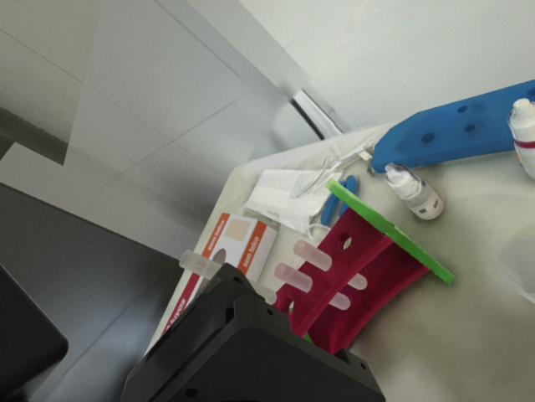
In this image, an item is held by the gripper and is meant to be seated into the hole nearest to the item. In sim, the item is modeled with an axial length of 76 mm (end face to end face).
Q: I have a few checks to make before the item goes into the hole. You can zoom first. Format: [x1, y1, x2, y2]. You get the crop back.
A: [230, 260, 330, 360]
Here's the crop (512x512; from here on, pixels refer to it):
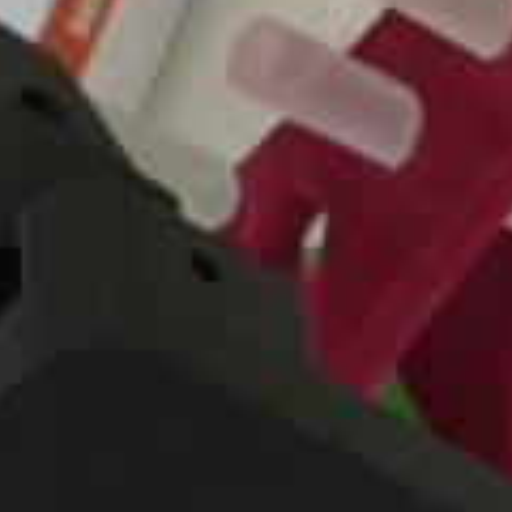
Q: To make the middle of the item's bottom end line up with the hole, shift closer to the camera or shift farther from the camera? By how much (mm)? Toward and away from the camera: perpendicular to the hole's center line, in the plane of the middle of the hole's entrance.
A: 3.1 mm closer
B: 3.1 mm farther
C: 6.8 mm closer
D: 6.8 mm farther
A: A
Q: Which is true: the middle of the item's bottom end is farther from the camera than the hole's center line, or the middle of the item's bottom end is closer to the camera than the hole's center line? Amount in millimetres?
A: farther, 3.1 mm
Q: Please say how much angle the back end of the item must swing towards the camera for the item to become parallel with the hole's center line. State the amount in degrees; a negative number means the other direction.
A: 0.9
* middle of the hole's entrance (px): (290, 231)
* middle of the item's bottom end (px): (228, 203)
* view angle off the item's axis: 50.8 deg
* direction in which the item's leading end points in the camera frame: [0.72, 0.49, 0.48]
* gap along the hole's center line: 10.0 mm
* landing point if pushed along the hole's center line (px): (276, 225)
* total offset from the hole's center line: 3.1 mm
